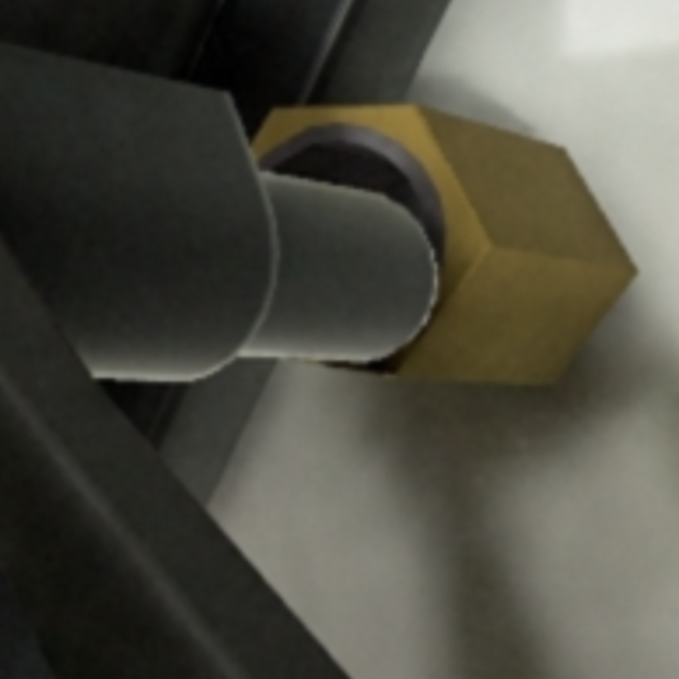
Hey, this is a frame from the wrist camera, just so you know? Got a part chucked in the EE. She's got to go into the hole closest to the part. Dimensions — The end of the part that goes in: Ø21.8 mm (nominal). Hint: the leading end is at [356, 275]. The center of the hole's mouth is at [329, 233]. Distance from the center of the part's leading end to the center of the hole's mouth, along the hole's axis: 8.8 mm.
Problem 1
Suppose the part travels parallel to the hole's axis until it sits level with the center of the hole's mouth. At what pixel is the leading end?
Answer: [393, 280]
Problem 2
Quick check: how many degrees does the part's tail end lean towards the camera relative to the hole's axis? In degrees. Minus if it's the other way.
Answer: -4.0
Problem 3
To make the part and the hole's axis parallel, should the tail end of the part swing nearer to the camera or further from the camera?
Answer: Nearer
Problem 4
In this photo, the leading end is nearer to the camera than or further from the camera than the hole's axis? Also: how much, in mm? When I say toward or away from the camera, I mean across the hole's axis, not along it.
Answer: Nearer, 9.6 mm
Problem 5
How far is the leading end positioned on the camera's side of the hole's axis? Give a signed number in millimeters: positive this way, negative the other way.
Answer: 9.6
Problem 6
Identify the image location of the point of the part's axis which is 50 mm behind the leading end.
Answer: [64, 240]
